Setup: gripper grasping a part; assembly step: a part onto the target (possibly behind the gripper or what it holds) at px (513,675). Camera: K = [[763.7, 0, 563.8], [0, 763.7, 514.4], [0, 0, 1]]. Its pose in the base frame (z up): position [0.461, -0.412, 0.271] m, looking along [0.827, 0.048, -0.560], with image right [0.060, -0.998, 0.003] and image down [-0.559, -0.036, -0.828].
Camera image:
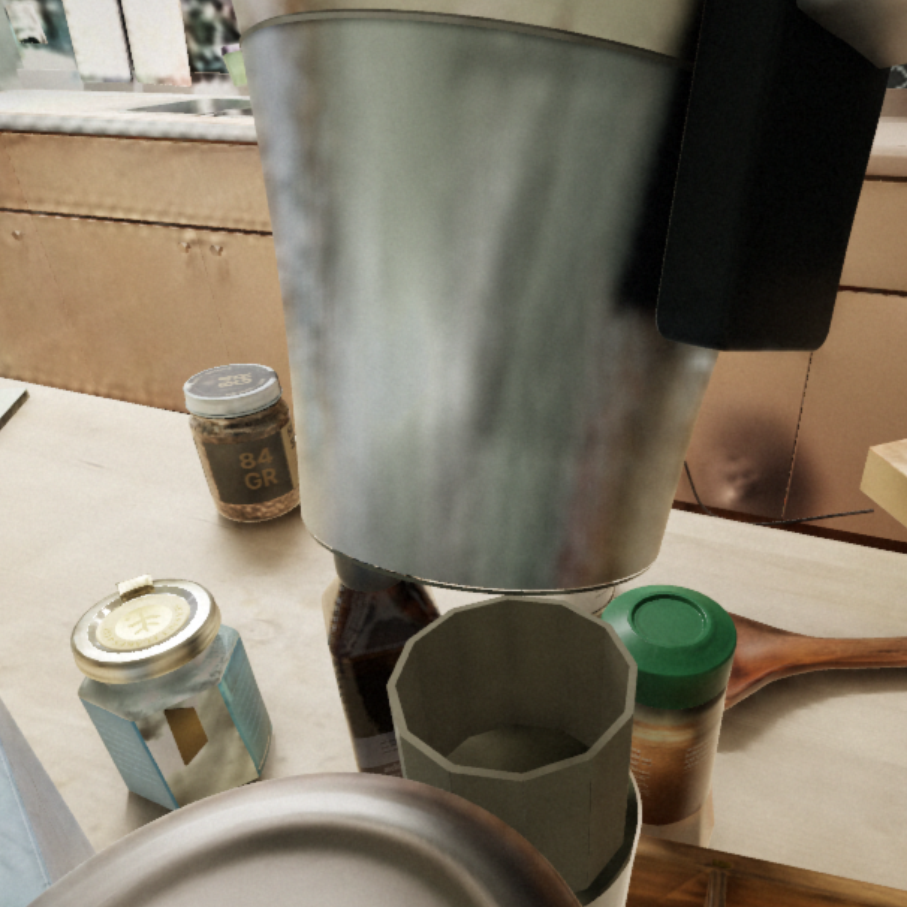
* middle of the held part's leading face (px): (484, 524)
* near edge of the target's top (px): (521, 780)
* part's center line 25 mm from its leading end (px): (504, 341)
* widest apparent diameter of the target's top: 249 px
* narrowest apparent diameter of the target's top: 183 px
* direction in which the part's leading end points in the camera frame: [-0.13, 0.95, 0.29]
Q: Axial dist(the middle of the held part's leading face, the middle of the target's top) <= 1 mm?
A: no
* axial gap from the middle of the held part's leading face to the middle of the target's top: 36.1 mm
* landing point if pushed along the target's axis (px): (497, 703)
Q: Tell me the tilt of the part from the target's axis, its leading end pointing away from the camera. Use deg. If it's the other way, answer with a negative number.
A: -16
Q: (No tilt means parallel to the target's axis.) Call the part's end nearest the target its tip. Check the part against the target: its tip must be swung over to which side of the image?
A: Right
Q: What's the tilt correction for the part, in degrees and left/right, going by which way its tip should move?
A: 9° right
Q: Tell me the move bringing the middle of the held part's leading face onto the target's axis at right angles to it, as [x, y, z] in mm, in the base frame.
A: [6.4, -2.0, 0.0]
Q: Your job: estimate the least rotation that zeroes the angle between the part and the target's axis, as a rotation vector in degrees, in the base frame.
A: [-7, -17, 0]
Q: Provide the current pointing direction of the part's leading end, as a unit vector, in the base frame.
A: [-0.30, 0.11, -0.95]
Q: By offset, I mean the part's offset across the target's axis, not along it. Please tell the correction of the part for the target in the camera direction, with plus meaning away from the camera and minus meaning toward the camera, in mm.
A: +6.0 mm
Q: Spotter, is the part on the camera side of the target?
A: Yes
